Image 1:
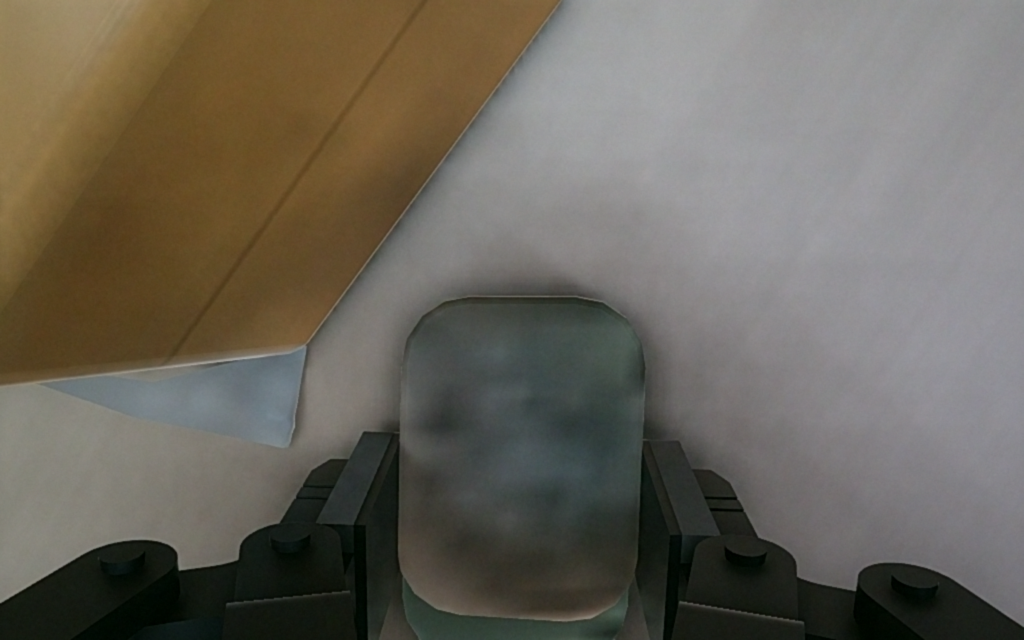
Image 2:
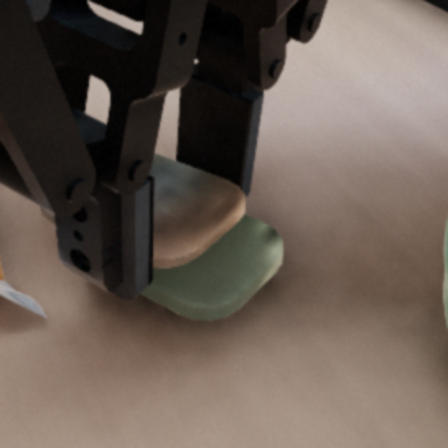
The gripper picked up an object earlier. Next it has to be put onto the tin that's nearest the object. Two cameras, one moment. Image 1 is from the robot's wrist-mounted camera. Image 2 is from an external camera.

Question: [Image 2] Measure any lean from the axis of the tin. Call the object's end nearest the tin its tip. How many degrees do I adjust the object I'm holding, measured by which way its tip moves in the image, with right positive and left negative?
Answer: -3°
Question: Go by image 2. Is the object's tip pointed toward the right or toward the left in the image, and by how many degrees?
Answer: Toward the right, 3°
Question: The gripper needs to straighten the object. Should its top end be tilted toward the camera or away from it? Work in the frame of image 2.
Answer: toward
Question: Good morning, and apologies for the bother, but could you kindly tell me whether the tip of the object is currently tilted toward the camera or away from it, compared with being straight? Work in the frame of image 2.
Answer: Toward
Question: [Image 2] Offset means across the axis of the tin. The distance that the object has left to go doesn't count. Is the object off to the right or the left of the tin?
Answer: It's off to the left.
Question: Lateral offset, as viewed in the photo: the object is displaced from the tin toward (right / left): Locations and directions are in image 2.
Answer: Left
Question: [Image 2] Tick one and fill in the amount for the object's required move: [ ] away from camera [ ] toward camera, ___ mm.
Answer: Toward camera, 8.2 mm
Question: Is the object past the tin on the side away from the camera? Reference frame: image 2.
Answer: Yes
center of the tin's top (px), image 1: (516, 520)
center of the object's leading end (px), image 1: (519, 456)
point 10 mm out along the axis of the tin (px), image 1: (516, 544)
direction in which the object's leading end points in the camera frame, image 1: [0.02, -0.11, 0.99]
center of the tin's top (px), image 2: (178, 236)
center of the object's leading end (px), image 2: (141, 207)
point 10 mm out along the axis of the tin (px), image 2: (178, 207)
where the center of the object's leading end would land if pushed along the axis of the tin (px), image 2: (142, 218)
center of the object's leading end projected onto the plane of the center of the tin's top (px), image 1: (519, 448)
